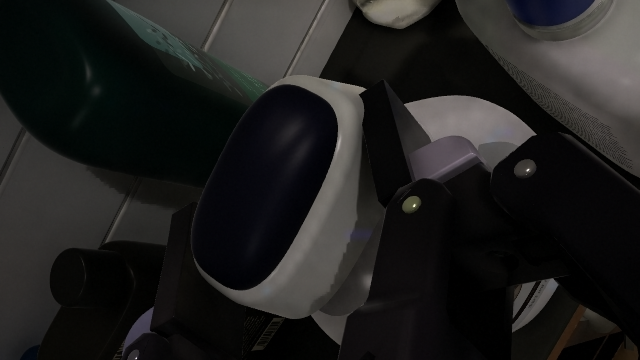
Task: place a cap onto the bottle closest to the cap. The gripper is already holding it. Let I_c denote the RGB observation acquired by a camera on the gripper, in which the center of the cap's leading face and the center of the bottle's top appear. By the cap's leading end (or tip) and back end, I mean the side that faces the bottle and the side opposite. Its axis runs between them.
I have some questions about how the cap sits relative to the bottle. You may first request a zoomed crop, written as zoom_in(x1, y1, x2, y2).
zoom_in(190, 20, 530, 360)
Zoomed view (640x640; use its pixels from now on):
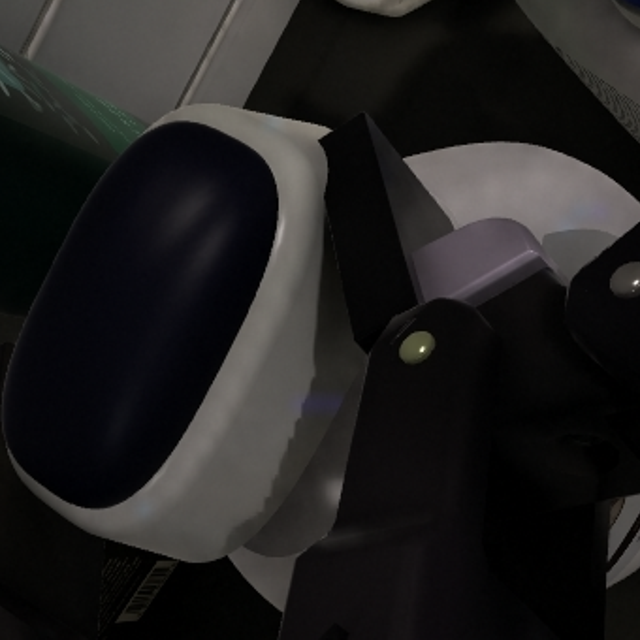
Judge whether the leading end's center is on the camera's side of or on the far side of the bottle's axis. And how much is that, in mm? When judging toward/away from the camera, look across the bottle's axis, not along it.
camera's side, 2.0 mm
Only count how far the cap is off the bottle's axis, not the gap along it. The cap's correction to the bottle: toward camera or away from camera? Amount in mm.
Away from camera, 2.0 mm.
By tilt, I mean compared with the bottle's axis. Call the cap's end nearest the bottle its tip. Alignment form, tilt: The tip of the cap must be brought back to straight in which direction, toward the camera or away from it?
The tip must be brought back 2° toward the camera.
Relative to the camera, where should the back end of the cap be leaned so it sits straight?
Away from the camera
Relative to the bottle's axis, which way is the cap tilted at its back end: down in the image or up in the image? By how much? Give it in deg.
down, 1 degree
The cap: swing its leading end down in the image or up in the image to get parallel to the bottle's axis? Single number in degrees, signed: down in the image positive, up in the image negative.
1
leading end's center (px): (244, 341)
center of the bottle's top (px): (318, 362)
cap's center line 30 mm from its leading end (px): (120, 310)
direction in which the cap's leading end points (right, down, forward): [0.45, 0.14, 0.88]
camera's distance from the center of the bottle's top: 18.7 cm
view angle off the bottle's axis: 27 degrees
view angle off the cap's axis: 28 degrees
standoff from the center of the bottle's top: 26.4 mm
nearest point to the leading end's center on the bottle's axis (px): (231, 337)
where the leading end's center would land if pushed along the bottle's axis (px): (330, 365)
